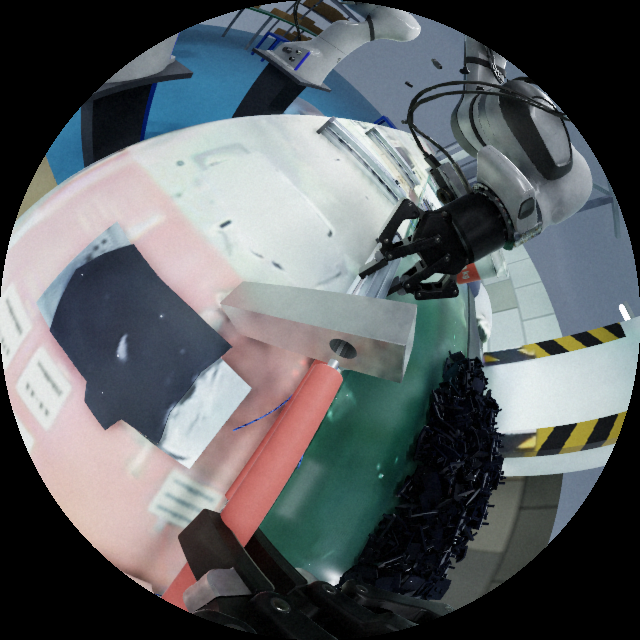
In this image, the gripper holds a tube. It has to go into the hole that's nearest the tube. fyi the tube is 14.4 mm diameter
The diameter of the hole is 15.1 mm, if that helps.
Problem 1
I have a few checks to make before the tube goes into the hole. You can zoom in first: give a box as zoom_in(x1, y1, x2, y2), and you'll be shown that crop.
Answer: zoom_in(220, 320, 380, 480)
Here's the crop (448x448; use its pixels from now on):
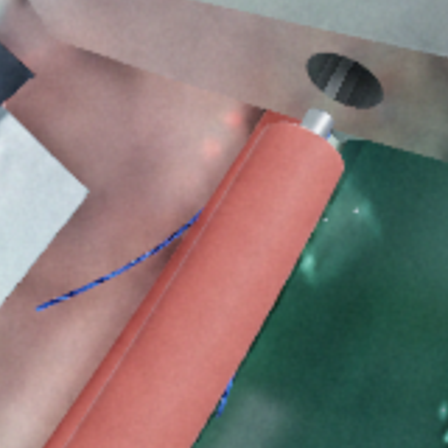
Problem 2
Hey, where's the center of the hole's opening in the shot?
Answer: x=344, y=81
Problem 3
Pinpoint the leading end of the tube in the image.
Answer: x=321, y=116
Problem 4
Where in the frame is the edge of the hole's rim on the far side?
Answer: x=333, y=100
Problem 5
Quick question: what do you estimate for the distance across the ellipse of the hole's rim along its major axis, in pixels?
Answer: 84
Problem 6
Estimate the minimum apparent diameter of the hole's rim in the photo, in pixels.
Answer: 44
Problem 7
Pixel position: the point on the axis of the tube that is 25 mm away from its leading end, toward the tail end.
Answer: x=250, y=243
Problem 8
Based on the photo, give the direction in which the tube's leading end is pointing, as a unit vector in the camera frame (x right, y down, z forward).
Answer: [0.45, -0.68, 0.58]
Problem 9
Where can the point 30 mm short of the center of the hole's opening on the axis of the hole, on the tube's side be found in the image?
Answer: x=264, y=222
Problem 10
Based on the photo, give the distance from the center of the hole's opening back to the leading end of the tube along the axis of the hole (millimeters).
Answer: 10
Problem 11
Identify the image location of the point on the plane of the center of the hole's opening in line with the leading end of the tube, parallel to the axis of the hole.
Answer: x=346, y=71
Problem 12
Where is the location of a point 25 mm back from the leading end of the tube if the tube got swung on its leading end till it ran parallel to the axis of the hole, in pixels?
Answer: x=248, y=243
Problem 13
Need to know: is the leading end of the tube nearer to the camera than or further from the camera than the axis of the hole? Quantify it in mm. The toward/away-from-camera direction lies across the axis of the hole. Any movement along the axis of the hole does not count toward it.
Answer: 3 mm nearer
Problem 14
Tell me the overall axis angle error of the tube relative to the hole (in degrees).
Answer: 0.8
